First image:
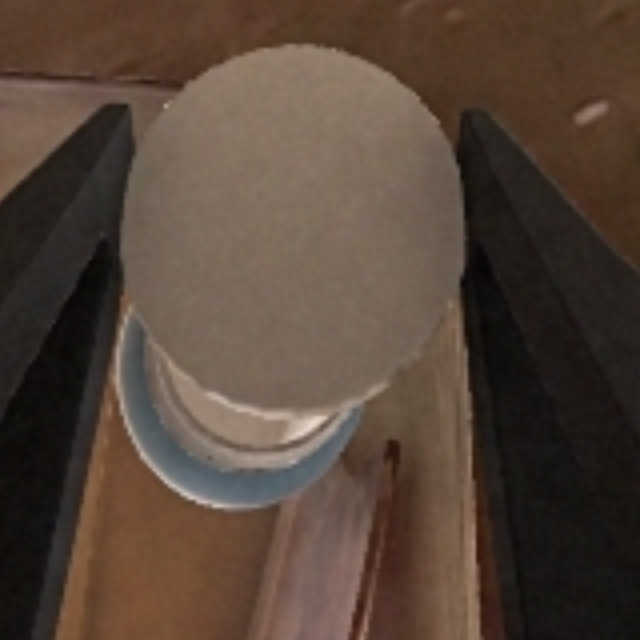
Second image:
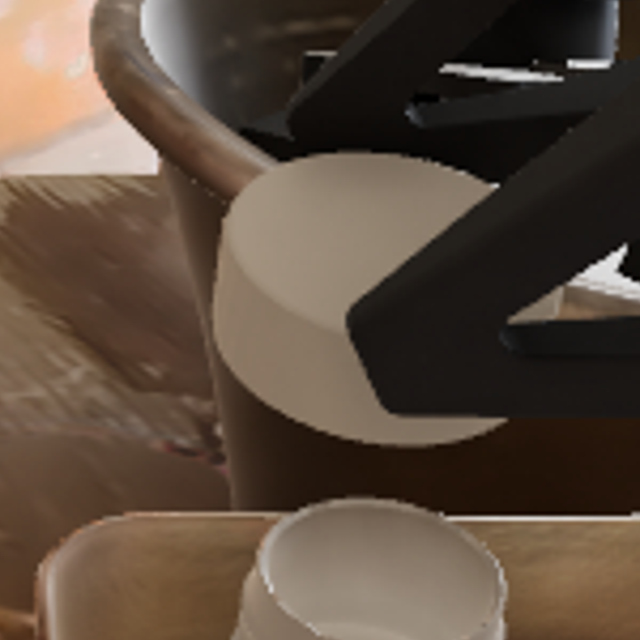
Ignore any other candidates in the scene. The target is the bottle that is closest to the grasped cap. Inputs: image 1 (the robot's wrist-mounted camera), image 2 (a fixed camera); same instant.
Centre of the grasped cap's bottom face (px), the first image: (295, 233)
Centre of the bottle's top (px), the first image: (266, 327)
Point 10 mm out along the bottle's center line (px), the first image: (272, 319)
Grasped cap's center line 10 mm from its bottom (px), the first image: (294, 214)
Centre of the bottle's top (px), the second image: (382, 571)
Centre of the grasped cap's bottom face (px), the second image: (377, 334)
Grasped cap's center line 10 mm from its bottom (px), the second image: (390, 267)
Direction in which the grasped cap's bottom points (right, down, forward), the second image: [-0.02, 0.81, 0.58]
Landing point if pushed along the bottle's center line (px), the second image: (335, 572)
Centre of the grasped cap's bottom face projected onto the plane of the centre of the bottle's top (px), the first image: (267, 282)

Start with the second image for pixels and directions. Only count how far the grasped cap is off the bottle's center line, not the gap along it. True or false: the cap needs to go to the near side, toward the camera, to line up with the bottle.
False

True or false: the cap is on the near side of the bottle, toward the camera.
True

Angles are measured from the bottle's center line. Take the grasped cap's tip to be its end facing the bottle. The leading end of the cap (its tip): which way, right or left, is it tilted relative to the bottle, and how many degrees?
Left, 2°

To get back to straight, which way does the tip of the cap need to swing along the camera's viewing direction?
Toward the camera

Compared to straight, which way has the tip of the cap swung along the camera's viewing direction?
Away from the camera

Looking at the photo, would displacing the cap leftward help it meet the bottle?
No

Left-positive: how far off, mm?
6 mm
